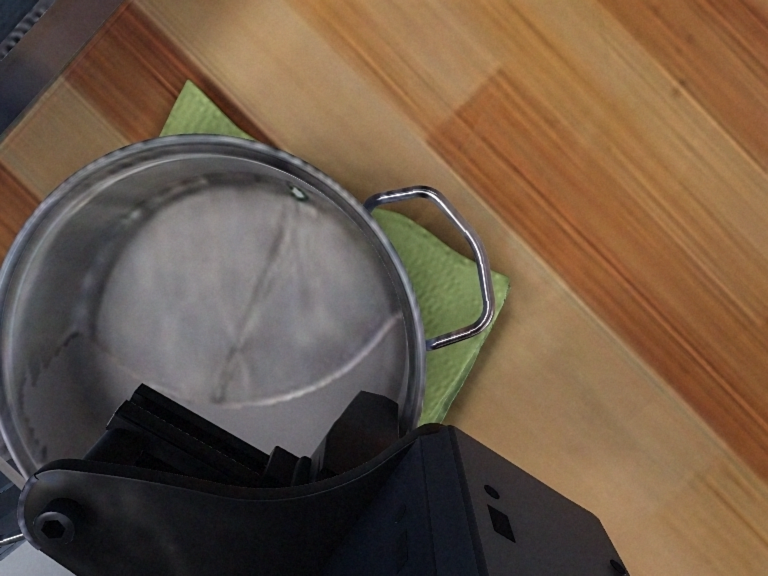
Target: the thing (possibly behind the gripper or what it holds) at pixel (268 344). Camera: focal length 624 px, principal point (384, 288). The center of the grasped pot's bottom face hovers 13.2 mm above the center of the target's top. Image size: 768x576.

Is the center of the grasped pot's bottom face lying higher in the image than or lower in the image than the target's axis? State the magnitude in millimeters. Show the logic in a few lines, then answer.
Leading end at (241, 341), target at (268, 344)
Gap along the axis ≈ 13.2 mm
Pushed straight on, it lands at (253, 333)
Its miss has a component of 10.7 px toward the top of the picture
Scale that way ≈ 3.49 px/mm
Offset = 10.7 / 3.49 = 3.1 mm
So: Higher, 3.1 mm

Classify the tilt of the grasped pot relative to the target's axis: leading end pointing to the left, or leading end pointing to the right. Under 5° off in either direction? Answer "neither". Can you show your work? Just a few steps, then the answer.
Leading end at (241, 341)
20 mm back along its center line: (214, 355)
If it were straight, that would be at (217, 356)
The difference has a component of 3.0 px to the left
At about 4.29 px/mm, that's 3.0 / 4.29 = 0.7 mm
Its back end leans asin(0.7 / 20) = 2° that way, so its leading end points to the right
So: neither

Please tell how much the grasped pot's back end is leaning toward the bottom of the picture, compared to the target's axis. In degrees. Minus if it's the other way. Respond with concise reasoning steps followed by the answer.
Leading end at (241, 341)
20 mm back along its center line: (214, 355)
If it were straight, that would be at (217, 356)
The difference has a component of 1.3 px toward the top of the picture
At about 4.29 px/mm, that's 1.3 / 4.29 = 0.3 mm
Its back end leans asin(0.3 / 20) = 1° that way, so its leading end points toward the bottom of the picture
So: -1

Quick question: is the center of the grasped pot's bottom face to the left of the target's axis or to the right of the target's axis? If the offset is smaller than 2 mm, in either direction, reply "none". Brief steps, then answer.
Leading end at (241, 341), target at (268, 344)
Gap along the axis ≈ 13.2 mm
Pushed straight on, it lands at (253, 333)
Its miss has a component of 15.0 px to the left
Scale that way ≈ 3.5 px/mm
Offset = 15.0 / 3.5 = 4.3 mm
So: Left

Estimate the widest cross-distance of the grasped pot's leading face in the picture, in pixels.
323 px

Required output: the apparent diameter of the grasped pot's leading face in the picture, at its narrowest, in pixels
311 px

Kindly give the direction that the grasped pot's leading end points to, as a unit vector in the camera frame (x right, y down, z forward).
[0.08, -0.07, 0.99]

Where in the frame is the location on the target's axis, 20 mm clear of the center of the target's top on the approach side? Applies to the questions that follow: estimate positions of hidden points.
(251, 358)

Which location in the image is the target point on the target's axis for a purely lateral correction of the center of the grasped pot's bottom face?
(257, 353)

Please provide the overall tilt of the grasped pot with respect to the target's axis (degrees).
2°
